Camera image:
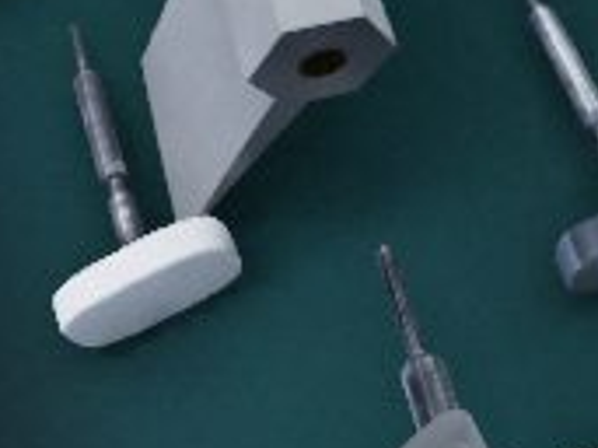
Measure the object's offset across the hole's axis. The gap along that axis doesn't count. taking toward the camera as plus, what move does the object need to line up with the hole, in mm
+4 mm

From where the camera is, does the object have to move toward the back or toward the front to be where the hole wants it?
front

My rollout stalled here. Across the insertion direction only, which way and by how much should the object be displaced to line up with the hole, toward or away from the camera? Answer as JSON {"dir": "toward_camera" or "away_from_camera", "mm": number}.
{"dir": "toward_camera", "mm": 4}

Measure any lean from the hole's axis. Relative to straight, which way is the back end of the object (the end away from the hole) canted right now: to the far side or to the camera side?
Camera side

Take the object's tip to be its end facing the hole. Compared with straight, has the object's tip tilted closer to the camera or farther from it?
Farther from the camera.

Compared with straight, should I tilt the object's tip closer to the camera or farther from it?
Closer to the camera.
